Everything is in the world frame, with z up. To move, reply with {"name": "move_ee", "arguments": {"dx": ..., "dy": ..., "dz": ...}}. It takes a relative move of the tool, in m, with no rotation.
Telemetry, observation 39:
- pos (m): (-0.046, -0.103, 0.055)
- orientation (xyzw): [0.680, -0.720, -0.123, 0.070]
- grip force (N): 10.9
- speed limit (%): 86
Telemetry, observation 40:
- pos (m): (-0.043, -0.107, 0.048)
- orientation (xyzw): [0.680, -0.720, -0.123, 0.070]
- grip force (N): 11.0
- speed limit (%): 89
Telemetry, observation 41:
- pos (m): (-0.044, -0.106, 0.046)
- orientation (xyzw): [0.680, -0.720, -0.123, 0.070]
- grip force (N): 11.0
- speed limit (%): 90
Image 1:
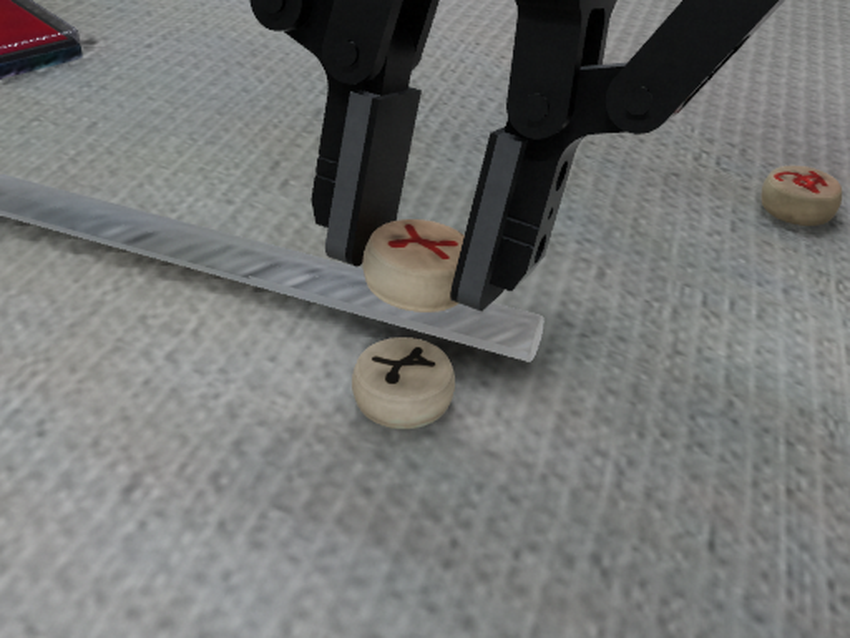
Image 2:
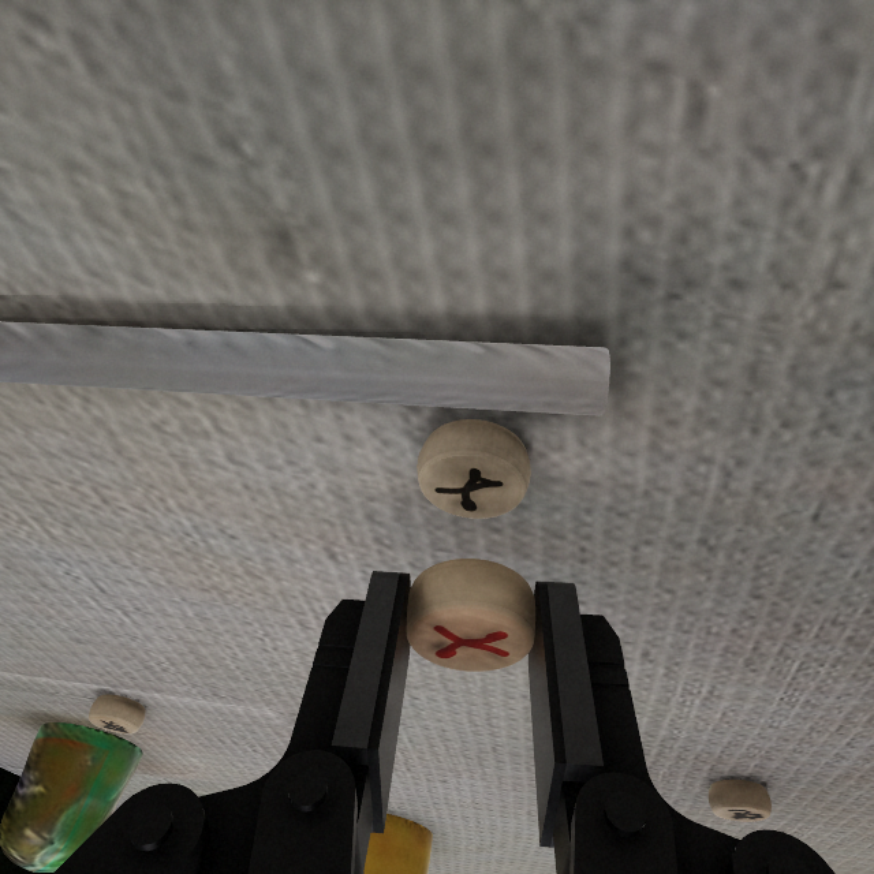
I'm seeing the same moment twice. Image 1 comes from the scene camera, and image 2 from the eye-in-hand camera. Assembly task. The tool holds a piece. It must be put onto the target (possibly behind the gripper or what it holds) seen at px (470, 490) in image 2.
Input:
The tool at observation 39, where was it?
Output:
(-0.046, -0.103, 0.055)
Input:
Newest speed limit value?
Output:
90%
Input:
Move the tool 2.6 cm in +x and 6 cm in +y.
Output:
{"name": "move_ee", "arguments": {"dx": 0.026, "dy": 0.060, "dz": 0.000}}
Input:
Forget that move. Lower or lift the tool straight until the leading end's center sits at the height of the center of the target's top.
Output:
{"name": "move_ee", "arguments": {"dx": 0.000, "dy": 0.000, "dz": -0.024}}
